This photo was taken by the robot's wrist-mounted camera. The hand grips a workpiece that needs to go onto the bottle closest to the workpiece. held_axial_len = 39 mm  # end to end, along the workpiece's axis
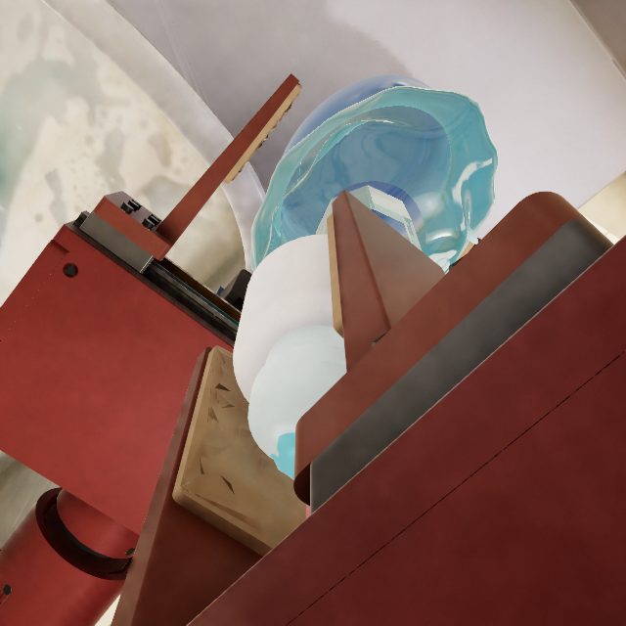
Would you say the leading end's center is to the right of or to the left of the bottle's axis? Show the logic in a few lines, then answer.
Leading end at (324, 309), bottle at (369, 257)
Gap along the axis ≈ 28.2 mm
Pushed straight on, it lands at (324, 264)
Its miss has a component of 45.2 px to the left
Scale that way ≈ 4.27 px/mm
Offset = 45.2 / 4.27 = 10.6 mm
So: Left
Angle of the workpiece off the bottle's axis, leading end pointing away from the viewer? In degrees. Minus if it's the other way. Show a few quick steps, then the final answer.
If it were straight, the workpiece would be seen about 22° from end-on
It's seen about 27° from end-on
Its rear end leans 27 - 22 = 5° away from the viewer, so its leading end points toward the viewer
So: -5
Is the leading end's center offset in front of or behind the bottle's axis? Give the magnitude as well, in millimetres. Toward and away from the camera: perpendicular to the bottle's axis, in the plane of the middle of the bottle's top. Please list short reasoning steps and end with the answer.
Leading end at (324, 309), bottle at (369, 257)
Gap along the axis ≈ 28.2 mm
Pushed straight on, it lands at (324, 264)
Its miss has a component of 2.6 px away from the viewer
Scale that way ≈ 4.07 px/mm
Offset = 2.6 / 4.07 = 0.6 mm
So: 0.6 mm behind
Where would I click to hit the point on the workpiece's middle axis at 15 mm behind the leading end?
(324, 348)
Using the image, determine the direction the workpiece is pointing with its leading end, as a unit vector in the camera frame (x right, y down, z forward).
[0.01, -0.47, 0.88]
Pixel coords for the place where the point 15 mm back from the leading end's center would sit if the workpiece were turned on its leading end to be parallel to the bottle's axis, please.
(323, 341)
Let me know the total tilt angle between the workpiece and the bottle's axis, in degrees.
5
